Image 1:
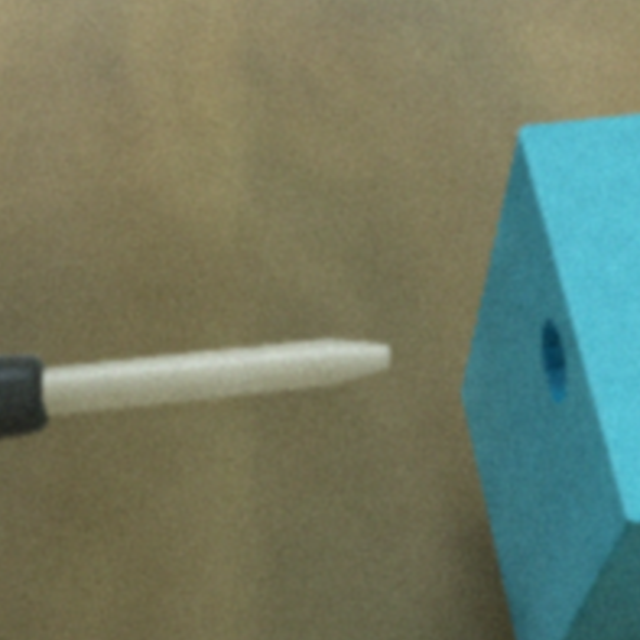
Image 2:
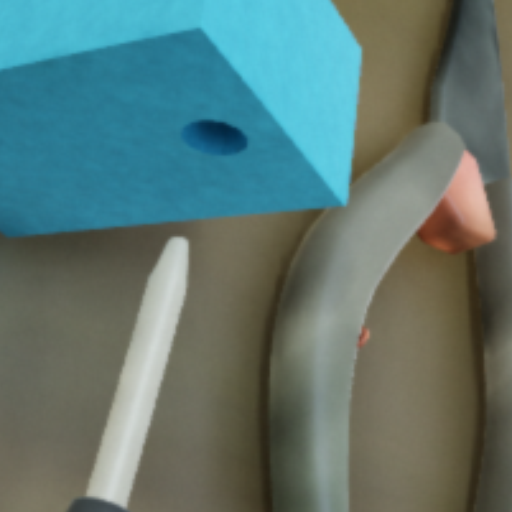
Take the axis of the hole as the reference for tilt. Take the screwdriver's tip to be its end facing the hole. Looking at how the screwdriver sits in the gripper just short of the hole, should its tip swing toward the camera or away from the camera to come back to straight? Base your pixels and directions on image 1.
Its tip should swing 4.6° away from the camera.

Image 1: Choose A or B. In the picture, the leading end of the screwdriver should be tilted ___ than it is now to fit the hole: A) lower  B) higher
B

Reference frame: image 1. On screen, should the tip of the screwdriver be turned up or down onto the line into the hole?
up

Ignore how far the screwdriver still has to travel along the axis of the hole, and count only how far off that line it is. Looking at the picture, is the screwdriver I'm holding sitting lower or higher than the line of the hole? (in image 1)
higher

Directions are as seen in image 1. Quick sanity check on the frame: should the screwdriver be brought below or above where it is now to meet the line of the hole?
Below

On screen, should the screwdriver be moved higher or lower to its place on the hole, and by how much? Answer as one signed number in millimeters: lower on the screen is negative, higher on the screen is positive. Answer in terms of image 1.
-2.9 mm

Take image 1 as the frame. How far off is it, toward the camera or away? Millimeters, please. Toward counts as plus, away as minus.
-1.8 mm

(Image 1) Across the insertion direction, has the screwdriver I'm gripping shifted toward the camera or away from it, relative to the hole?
It has shifted away from the camera.

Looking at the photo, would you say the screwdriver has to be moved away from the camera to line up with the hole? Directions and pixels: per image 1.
No
